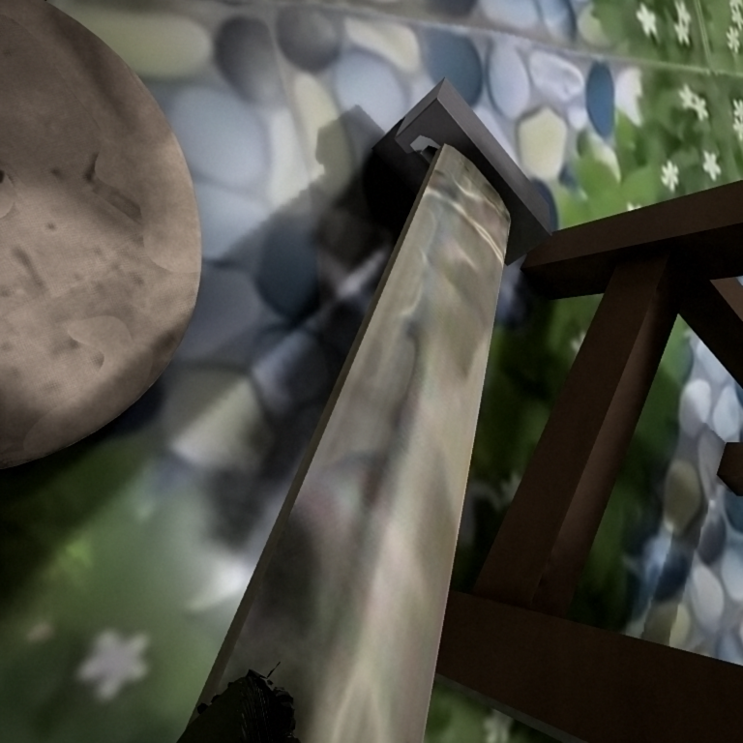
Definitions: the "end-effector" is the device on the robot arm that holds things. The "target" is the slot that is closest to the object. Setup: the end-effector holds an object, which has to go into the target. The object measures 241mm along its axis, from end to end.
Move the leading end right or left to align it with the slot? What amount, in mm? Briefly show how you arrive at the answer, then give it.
Leading end at (478, 184), slot at (461, 185)
Gap along the axis ≈ 7.3 mm
Pushed straight in, it lands at (478, 178)
Its miss has a component of 15.8 px right
Scale that way ≈ 2.2 px/mm
Offset = 15.8 / 2.2 = 7.2 mm
So: 7.2 mm left
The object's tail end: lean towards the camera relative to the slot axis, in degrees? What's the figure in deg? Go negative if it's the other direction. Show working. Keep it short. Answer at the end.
If it were straight, the object would be seen about 21° from end-on
It's seen about 24° from end-on
Its tail end leans 24 - 21 = 3° farther from the camera, so its leading end points closer to the camera
So: -3
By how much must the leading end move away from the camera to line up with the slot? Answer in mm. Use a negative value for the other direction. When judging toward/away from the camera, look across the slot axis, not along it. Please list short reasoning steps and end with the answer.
Leading end at (478, 184), slot at (461, 185)
Gap along the axis ≈ 7.3 mm
Pushed straight in, it lands at (478, 178)
Its miss has a component of 8.8 px closer to the camera
Scale that way ≈ 2.17 px/mm
Offset = 8.8 / 2.17 = 4.1 mm
So: 4.1
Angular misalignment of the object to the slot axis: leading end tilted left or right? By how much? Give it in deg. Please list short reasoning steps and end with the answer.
Leading end at (478, 184)
50 mm back along its center line: (462, 239)
If it were straight, that would be at (471, 234)
The difference has a component of 7.4 px left
At about 2.66 px/mm, that's 7.4 / 2.66 = 2.8 mm
Its tail end leans asin(2.8 / 50) = 3° that way, so its leading end points right
So: 3° right
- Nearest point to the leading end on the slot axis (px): (460, 191)
